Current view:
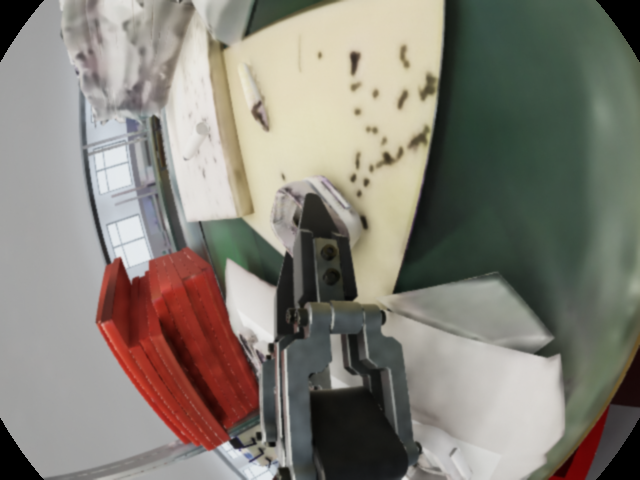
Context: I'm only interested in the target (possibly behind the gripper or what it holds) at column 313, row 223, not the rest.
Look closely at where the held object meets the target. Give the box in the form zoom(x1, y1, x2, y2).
zoom(270, 140, 420, 290)
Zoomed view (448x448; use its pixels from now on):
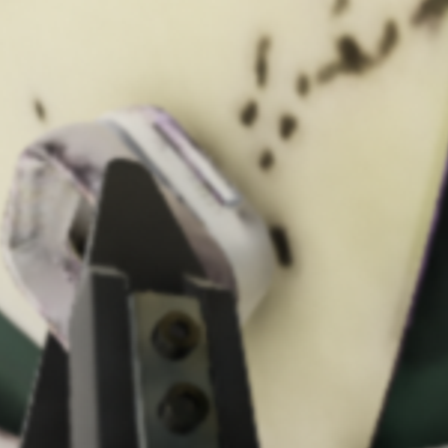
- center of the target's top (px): (131, 247)
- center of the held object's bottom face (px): (127, 258)
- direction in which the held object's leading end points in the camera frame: [0.71, -0.41, 0.58]
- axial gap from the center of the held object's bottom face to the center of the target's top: 4.8 mm
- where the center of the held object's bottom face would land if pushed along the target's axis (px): (146, 251)
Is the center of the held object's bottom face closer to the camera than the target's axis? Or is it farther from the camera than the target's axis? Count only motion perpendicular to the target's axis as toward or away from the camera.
closer
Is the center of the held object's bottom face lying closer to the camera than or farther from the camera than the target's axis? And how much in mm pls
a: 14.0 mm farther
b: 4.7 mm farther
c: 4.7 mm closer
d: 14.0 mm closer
c
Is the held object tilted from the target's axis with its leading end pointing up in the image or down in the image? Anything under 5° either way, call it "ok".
up
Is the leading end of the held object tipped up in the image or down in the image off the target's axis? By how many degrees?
up, 7°
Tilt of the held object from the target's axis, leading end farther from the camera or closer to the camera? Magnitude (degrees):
farther, 1°
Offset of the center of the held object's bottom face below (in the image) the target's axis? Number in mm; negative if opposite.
1.7
